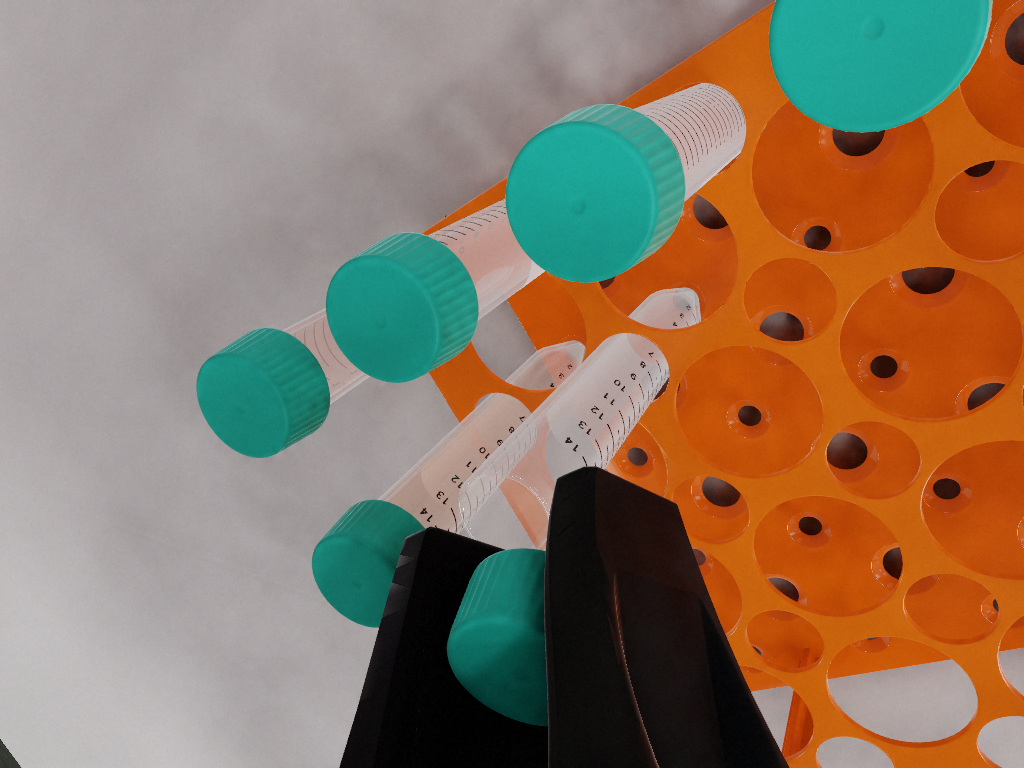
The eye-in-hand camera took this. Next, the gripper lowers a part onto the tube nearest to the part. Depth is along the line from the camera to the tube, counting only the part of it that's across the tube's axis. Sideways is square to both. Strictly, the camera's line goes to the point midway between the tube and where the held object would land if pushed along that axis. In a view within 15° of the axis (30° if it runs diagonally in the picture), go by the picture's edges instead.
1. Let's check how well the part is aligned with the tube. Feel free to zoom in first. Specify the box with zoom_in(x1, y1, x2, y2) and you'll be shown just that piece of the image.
zoom_in(350, 260, 810, 720)
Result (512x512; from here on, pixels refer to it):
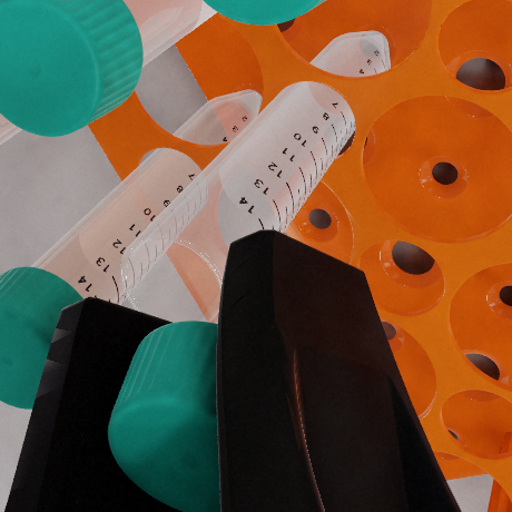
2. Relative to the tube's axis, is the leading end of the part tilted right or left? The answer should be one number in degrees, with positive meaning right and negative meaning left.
-9
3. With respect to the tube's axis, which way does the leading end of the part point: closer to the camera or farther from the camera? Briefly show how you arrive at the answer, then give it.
Leading end at [218, 386]
10 mm back along its center line: [192, 453]
If it were straight, that would be at [183, 442]
The difference has a component of 4.9 px farther from the camera
At about 6.13 px/mm, that's 4.9 / 6.13 = 0.8 mm
Its tail end leans asin(0.8 / 10) = 5° that way, so its leading end points closer to the camera
=> closer
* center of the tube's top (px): [172, 286]
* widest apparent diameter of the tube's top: 120 px
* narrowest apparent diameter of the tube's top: 89 px
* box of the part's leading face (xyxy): [134, 319, 305, 448]
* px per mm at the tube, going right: 7.3
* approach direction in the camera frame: [0.42, -0.39, 0.82]
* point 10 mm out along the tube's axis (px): [139, 326]
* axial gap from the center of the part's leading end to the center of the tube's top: 15.1 mm
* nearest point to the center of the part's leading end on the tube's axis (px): [120, 349]
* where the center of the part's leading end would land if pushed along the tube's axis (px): [262, 316]
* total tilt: 10°
